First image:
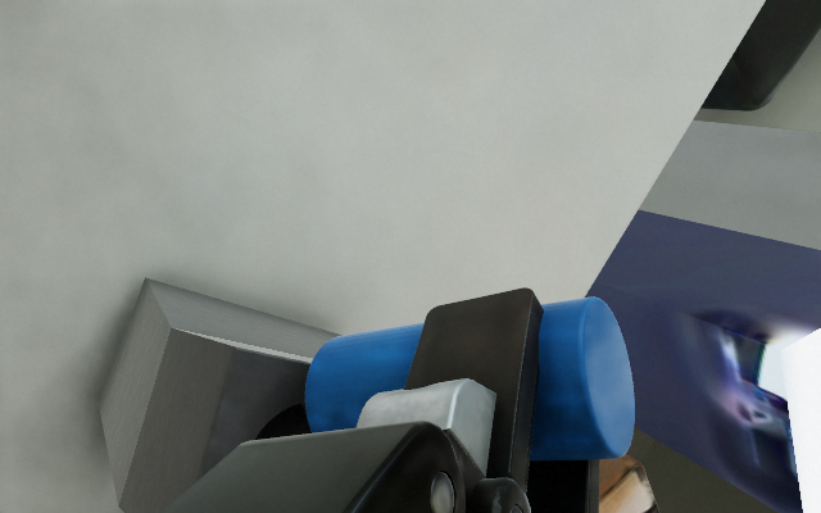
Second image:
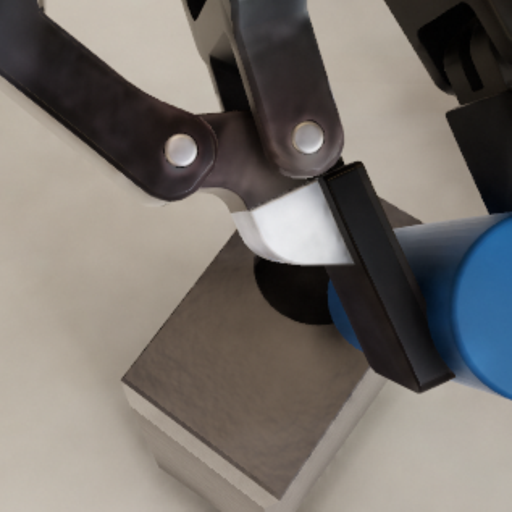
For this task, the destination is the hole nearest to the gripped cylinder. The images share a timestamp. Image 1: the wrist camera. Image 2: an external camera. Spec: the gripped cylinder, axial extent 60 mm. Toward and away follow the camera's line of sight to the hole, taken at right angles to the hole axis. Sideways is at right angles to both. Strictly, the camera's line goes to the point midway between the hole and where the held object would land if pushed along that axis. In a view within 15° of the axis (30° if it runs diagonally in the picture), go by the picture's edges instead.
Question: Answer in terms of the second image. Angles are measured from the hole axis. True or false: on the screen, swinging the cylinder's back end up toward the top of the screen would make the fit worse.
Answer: False
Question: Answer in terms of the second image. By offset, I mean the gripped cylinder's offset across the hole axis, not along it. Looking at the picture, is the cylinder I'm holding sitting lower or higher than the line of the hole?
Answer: lower
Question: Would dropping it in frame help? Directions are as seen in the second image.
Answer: No
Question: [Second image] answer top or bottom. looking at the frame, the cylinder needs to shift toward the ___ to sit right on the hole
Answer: top
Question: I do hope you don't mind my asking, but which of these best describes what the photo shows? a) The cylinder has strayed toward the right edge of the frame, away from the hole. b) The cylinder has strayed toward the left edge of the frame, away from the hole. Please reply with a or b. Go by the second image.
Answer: a
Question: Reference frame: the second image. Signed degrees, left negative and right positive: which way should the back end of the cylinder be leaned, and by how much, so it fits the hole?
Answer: -5°
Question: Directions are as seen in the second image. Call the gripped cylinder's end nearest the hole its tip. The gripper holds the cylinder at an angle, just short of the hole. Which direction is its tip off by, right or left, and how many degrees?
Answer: Left, 5 degrees
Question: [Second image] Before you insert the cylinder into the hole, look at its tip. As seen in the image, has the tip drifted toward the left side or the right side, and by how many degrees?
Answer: The left side, 5 degrees
